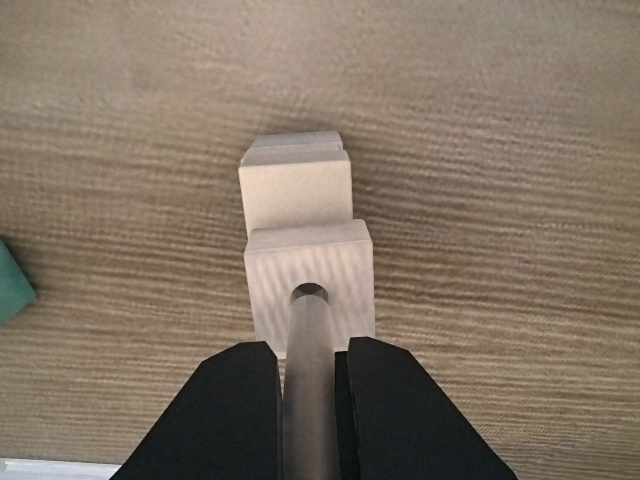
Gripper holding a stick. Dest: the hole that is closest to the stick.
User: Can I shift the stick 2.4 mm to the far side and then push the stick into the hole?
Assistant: Yes. It's already straight, so go ahead.
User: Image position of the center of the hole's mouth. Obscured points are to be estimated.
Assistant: (309, 301)
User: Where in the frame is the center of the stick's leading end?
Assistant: (310, 312)
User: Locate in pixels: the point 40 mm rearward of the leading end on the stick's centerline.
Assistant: (311, 460)
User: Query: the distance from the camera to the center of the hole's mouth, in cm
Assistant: 11.1 cm
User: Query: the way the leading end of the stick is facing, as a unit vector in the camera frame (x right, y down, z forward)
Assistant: [-0.02, -0.37, 0.93]
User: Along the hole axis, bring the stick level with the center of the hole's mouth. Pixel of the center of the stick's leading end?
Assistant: (309, 292)
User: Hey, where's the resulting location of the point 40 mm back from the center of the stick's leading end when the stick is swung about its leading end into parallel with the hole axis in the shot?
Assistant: (310, 459)
